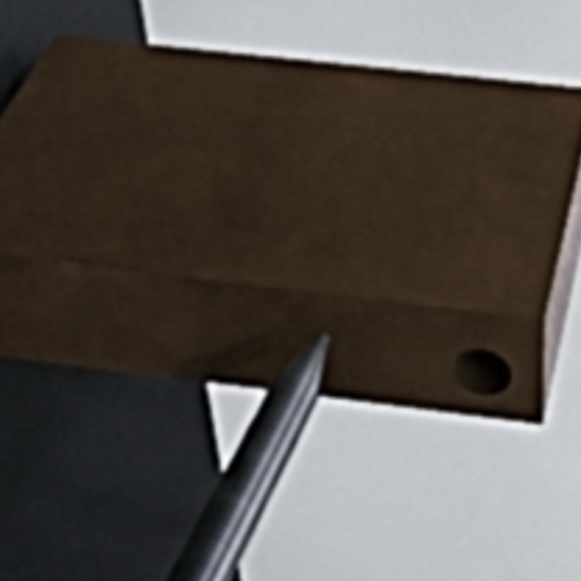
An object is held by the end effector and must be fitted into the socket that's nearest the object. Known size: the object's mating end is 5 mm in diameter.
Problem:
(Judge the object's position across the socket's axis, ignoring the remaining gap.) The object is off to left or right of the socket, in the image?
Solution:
Left
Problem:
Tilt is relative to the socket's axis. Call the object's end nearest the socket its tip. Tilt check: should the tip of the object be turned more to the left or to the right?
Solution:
left
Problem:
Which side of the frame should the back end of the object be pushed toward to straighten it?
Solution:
Right
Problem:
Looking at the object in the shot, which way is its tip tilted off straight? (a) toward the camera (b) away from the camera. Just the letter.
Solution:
b
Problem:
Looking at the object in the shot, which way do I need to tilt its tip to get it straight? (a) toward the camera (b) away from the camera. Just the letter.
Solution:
a
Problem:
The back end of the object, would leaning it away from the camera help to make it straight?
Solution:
Yes
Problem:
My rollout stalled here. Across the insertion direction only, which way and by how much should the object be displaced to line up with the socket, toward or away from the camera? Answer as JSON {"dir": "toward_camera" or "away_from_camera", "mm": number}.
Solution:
{"dir": "away_from_camera", "mm": 5.5}
